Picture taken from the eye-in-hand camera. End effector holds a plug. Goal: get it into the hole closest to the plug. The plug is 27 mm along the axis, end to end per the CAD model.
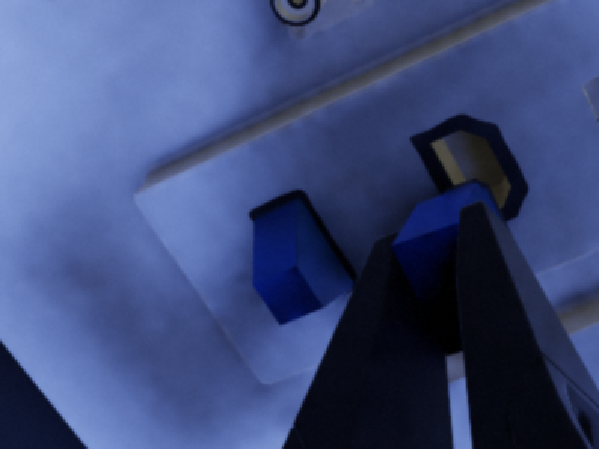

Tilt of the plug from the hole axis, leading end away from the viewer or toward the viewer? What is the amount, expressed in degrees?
2.8° away
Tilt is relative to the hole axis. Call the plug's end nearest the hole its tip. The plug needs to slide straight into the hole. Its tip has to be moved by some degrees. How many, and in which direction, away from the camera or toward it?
2.8 degrees, toward the camera.
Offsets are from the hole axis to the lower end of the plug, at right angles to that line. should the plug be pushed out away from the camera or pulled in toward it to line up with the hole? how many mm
pulled in toward the camera, 7.2 mm
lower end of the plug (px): [483, 220]
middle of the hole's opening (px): [474, 175]
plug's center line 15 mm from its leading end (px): [466, 257]
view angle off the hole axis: 25.4°
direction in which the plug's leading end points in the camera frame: [0.20, -0.31, 0.93]
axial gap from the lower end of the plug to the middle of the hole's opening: 0.44 cm
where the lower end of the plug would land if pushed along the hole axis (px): [483, 209]
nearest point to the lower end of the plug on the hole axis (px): [473, 185]
